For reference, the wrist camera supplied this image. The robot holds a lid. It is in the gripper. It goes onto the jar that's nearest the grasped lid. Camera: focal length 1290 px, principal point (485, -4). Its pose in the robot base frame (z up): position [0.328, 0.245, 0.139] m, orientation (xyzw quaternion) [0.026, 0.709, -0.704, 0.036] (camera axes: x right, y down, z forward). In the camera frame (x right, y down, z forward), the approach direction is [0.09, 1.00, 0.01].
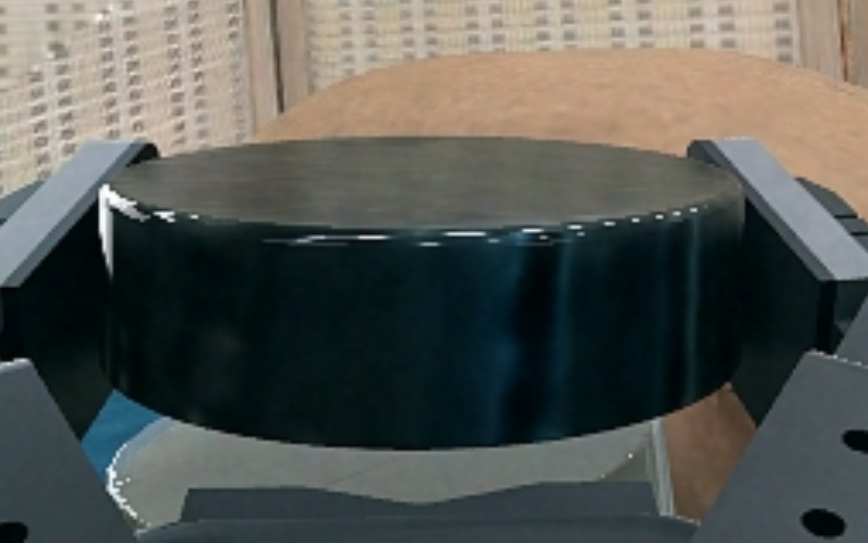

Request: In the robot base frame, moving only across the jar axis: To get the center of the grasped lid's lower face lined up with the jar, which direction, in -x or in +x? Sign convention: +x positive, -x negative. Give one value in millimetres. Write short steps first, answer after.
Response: Move right ≈ -4.6 mm, along [-0.99, -0.10, 0.00]
Move away from the camera ≈ 3.0 mm, along [0.10, -0.99, 0.00]
x: -4.6 × -0.99 + 3.0 × 0.1 = 4.9 mm
Answer: 4.9
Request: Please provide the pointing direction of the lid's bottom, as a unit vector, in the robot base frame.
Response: [0.09, -0.01, -1.00]
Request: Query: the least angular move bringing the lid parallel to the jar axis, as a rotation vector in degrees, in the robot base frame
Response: [0, 5, 0]
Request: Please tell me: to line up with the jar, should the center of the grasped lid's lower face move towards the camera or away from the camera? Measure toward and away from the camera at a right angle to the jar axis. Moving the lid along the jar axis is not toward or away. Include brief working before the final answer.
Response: Bottom at (424, 338), jar at (388, 422)
Gap along the axis ≈ 9.3 mm
Pushed straight on, it lands at (432, 427)
Its miss has a component of 9.3 px towards the camera
Scale that way ≈ 3.15 px/mm
Offset = 9.3 / 3.15 = 3.0 mm
Answer: Away
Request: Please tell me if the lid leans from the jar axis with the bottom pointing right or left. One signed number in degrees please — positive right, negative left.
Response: -5
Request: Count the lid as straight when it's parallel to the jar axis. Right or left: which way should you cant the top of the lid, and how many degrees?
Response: Left, 5 degrees
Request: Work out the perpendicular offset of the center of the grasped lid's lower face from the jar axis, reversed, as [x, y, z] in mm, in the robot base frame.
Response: [4.8, -2.5, 0.0]
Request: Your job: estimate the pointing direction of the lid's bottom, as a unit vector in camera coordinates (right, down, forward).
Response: [0.00, 1.00, 0.01]
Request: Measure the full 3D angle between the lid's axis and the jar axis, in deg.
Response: 5°
